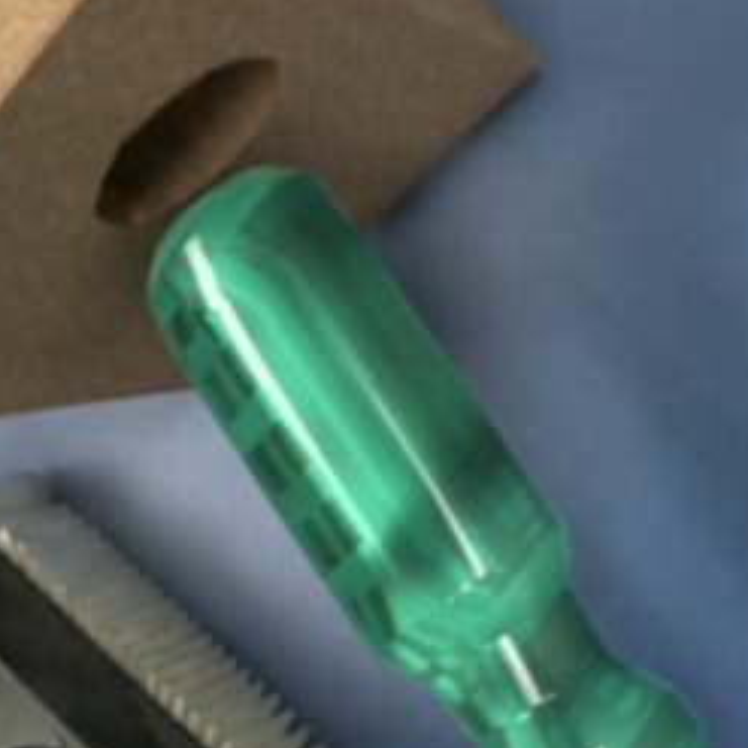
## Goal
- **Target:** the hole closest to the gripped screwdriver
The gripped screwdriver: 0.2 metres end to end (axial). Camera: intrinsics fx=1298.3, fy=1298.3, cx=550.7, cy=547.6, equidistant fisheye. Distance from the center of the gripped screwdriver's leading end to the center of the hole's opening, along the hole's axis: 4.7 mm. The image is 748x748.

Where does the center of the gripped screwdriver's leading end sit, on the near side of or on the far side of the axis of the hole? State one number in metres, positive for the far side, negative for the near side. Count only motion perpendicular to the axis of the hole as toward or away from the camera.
0.009
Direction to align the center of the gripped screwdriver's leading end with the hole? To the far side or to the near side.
Near side
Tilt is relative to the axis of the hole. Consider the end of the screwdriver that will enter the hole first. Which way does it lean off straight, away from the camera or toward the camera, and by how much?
Toward the camera, 4°
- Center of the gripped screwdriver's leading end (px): (212, 217)
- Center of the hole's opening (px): (188, 142)
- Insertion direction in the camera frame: [-0.60, -0.80, 0.07]
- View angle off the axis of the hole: 62 deg
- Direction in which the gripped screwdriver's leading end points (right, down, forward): [-0.58, -0.81, 0.01]
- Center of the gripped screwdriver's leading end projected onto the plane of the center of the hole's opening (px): (190, 186)
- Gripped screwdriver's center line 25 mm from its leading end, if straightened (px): (336, 389)
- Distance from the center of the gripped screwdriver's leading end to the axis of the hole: 0.010 m
